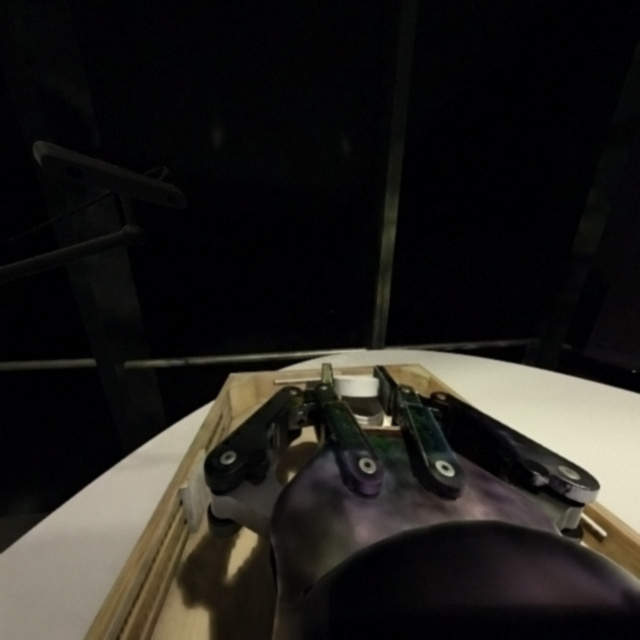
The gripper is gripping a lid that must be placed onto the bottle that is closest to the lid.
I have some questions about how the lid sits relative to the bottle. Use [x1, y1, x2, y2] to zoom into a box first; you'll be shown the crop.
[300, 340, 400, 440]
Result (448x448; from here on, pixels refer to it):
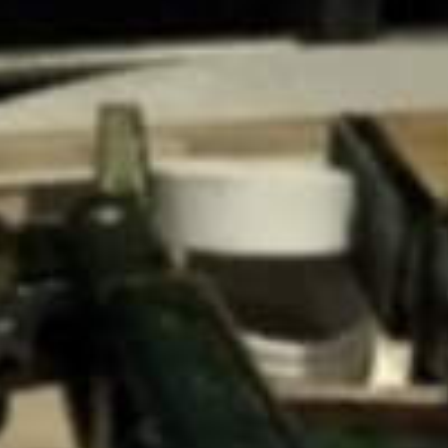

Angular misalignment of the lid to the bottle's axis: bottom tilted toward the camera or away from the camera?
toward

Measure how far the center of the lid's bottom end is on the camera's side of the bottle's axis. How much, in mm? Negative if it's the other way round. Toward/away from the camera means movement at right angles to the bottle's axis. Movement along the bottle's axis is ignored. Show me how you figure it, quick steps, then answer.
Bottom at (239, 235), bottle at (276, 278)
Gap along the axis ≈ 11.2 mm
Pushed straight on, it lands at (235, 289)
Its miss has a component of 17.7 px toward the camera
Scale that way ≈ 3.66 px/mm
Offset = 17.7 / 3.66 = 4.8 mm
Answer: 4.8

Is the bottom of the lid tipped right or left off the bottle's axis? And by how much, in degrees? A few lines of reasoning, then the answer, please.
Bottom at (239, 235)
10 mm back along its center line: (239, 176)
If it were straight, that would be at (243, 185)
The difference has a component of 6.0 px left
At about 5.82 px/mm, that's 6.0 / 5.82 = 1.0 mm
Its top leans asin(1.0 / 10) = 6° that way, so its bottom points right
Answer: right, 6°
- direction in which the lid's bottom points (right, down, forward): [-0.03, 0.98, -0.21]
